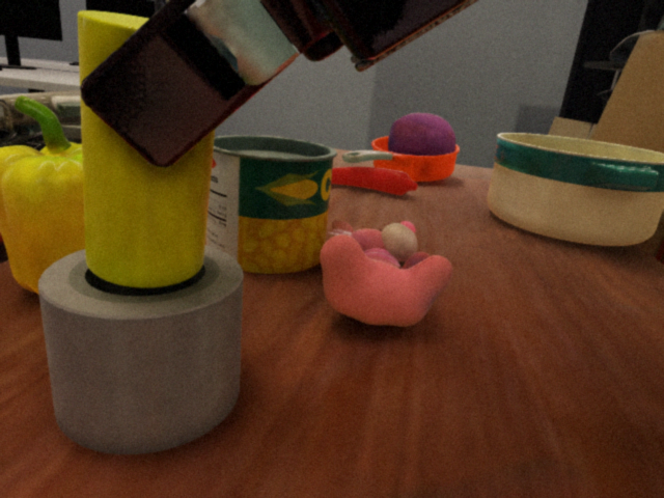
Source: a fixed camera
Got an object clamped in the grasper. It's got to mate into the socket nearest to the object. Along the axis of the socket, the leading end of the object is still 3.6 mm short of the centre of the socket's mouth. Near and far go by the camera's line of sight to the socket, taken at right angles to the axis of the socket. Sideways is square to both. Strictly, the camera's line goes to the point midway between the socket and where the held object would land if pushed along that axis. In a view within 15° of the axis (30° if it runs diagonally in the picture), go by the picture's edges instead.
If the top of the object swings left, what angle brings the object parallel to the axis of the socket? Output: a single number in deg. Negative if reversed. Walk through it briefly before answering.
Lower end at (147, 259)
20 mm back along its center line: (148, 189)
If it were straight, that would be at (143, 186)
The difference has a component of 4.6 px right
At about 4.24 px/mm, that's 4.6 / 4.24 = 1.1 mm
Its top leans asin(1.1 / 20) = 3° that way, so its lower end points left
=> 3

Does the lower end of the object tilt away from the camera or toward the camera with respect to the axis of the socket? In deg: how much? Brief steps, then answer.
Lower end at (147, 259)
20 mm back along its center line: (148, 189)
If it were straight, that would be at (143, 186)
The difference has a component of 2.6 px toward the camera
At about 0.98 px/mm, that's 2.6 / 0.98 = 2.7 mm
Its top leans asin(2.7 / 20) = 8° that way, so its lower end points away from the camera
=> away, 8°

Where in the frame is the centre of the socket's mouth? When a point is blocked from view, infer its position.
(147, 270)

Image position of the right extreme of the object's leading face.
(203, 259)

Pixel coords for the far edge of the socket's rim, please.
(146, 250)

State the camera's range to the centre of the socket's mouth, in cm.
14.0 cm

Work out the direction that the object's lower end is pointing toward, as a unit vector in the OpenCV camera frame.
[-0.19, 0.88, 0.44]

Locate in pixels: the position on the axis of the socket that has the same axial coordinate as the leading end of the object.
(147, 258)

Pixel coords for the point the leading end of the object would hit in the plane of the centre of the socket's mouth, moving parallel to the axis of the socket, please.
(147, 271)
